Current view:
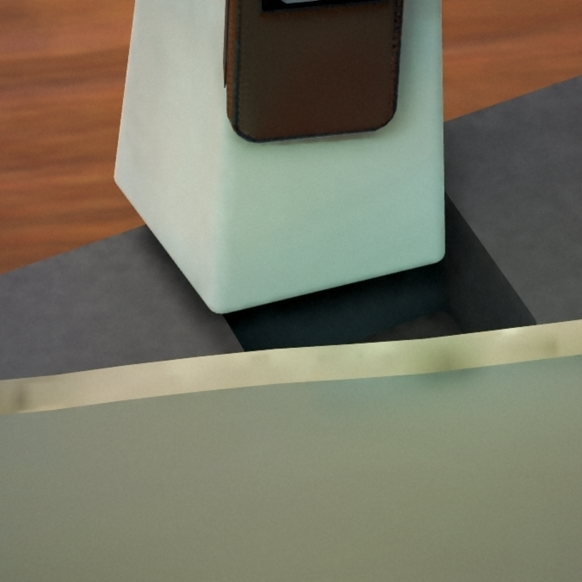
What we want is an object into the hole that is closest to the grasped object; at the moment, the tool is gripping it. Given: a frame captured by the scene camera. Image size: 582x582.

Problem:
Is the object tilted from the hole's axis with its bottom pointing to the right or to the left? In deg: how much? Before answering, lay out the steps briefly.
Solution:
Bottom at (277, 222)
10 mm back along its center line: (280, 162)
If it were straight, that would be at (269, 166)
The difference has a component of 11.7 px to the right
At about 7.31 px/mm, that's 11.7 / 7.31 = 1.6 mm
Its back end leans asin(1.6 / 10) = 9° that way, so its bottom points to the left
Answer: Left, 9°
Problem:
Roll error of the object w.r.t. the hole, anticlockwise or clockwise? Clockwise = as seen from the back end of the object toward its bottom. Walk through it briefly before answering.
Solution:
Across its bottom, its midline runs from (160, 249) to (391, 195)
Matched to the hole, that would run from (157, 245) to (394, 199)
So it's rolled about 3° anticlockwise
Answer: Anticlockwise
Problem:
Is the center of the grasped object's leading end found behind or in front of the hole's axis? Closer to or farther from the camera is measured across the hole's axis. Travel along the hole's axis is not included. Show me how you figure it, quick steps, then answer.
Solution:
Bottom at (277, 222), hole at (360, 291)
Gap along the axis ≈ 4.8 mm
Pushed straight in, it lands at (281, 248)
Its miss has a component of 53.3 px away from the viewer
Scale that way ≈ 4.77 px/mm
Offset = 53.3 / 4.77 = 11.2 mm
Answer: Behind
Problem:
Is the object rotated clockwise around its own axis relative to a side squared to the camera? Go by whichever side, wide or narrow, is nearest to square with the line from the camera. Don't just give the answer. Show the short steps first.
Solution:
Across its bottom, its midline runs from (160, 249) to (391, 195)
Square to the camera, that would run from (150, 215) to (404, 228)
So it's rolled about 27° anticlockwise
Answer: No
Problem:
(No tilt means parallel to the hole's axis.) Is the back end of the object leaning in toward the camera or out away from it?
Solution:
away
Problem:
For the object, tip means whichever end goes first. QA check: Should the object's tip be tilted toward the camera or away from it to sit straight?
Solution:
The tip should be tilted 5° away from the camera.
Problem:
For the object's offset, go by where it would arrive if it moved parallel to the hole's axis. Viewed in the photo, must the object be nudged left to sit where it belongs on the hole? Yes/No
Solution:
No
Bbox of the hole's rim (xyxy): [186, 171, 541, 419]
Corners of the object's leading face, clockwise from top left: (109, 181), (336, 130), (448, 263), (213, 320)
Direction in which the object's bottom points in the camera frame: [-0.05, 0.81, 0.58]
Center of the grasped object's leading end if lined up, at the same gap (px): (357, 264)
